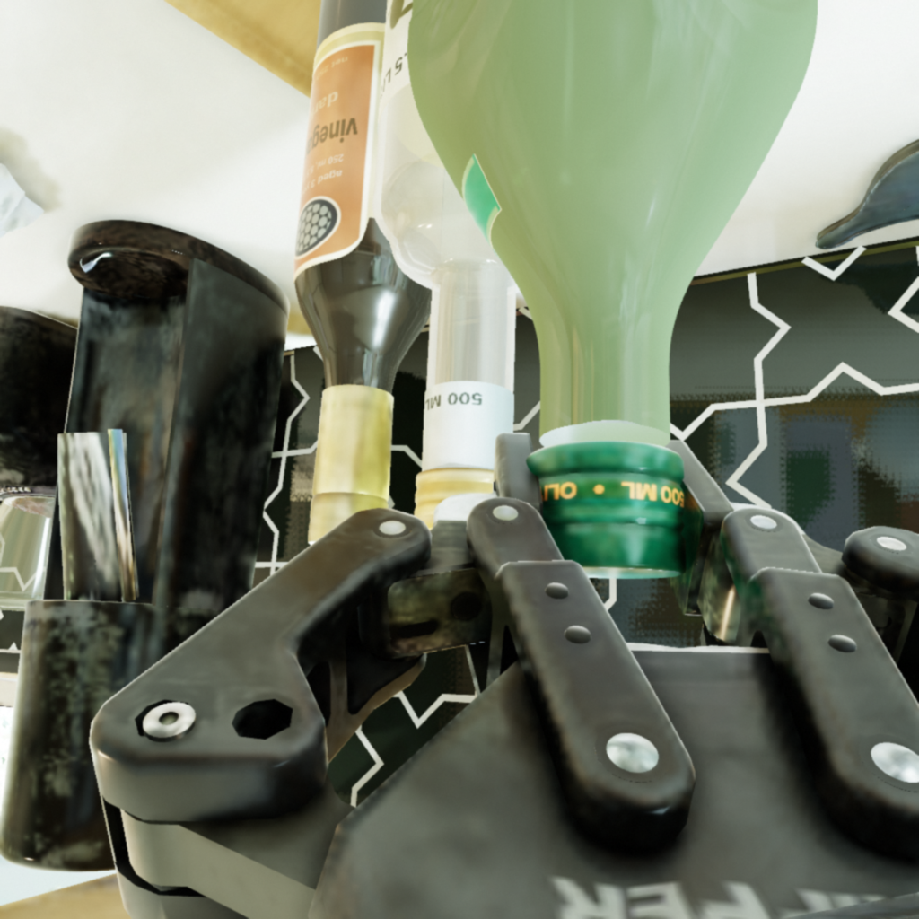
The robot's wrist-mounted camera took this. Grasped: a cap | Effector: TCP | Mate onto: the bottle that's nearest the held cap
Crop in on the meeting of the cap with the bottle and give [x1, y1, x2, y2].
[500, 390, 760, 650]
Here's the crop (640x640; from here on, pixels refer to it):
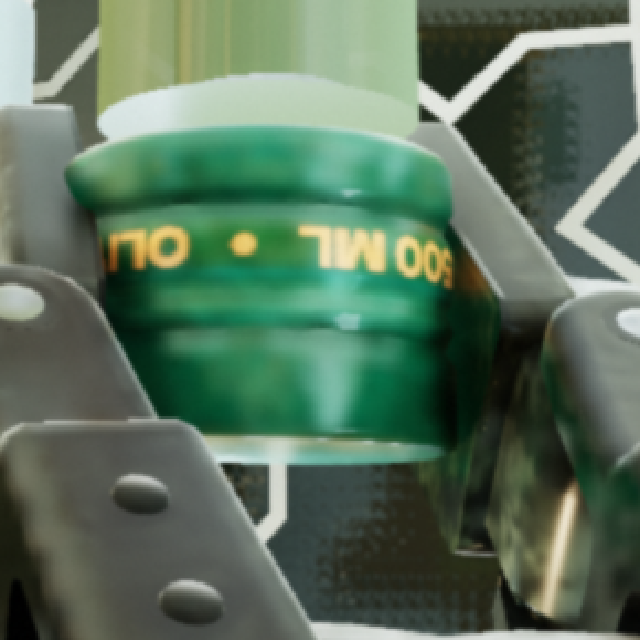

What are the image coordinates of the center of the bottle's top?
(256, 125)

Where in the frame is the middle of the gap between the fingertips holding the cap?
(207, 210)

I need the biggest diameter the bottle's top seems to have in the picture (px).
324 px

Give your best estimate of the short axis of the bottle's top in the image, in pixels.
84 px

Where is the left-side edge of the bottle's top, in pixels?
(96, 126)

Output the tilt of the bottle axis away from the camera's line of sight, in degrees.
75°

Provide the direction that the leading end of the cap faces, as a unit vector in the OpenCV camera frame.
[0.04, -0.98, 0.21]

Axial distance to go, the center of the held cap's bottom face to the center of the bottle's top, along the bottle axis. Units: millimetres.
2 mm

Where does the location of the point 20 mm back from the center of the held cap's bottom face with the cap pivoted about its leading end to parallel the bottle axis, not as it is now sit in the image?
(254, 411)

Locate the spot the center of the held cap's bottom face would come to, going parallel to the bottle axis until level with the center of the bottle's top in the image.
(253, 137)

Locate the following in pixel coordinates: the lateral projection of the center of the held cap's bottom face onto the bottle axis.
(256, 152)

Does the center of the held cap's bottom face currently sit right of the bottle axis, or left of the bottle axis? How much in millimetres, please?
0 mm

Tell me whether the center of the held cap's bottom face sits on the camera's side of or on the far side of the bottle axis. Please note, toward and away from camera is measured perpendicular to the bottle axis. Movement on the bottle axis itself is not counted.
Far side

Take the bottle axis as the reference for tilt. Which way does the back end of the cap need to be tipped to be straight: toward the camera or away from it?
The back end needs to be tipped toward the camera.

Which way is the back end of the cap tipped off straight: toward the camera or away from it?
The back end is tipped away from the camera.
